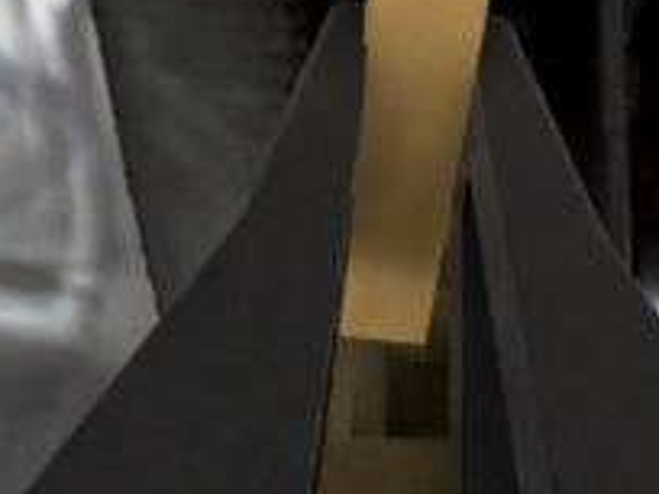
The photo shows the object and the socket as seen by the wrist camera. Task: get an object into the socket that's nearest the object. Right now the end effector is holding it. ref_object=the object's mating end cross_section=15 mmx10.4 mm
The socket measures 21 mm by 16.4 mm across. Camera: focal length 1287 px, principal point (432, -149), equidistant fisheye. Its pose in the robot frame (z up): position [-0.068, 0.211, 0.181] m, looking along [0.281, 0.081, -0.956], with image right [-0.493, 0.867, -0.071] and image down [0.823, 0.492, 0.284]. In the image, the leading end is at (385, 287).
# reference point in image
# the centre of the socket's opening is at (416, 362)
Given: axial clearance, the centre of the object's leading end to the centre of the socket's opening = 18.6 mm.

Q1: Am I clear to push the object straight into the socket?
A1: No. Tilt the object's back end 14° left and 9° toward the camera, pivoting on its leading end. Shift the object 4 mm toward the camera. Then slide it straight in.
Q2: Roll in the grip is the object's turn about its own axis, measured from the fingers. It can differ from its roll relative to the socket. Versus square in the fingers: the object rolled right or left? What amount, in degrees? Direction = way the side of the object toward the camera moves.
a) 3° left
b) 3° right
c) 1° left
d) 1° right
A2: a
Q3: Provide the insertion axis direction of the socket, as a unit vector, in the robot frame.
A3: [0.70, 0.46, -0.55]
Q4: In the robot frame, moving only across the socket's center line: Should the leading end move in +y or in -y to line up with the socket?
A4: +y
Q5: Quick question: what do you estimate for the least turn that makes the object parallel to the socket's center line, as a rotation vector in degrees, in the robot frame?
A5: [-2, 14, 9]
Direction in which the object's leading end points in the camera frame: [-0.10, 0.80, 0.59]
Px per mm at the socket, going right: 7.6
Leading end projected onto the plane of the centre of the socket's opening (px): (402, 337)
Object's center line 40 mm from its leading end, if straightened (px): (332, 133)
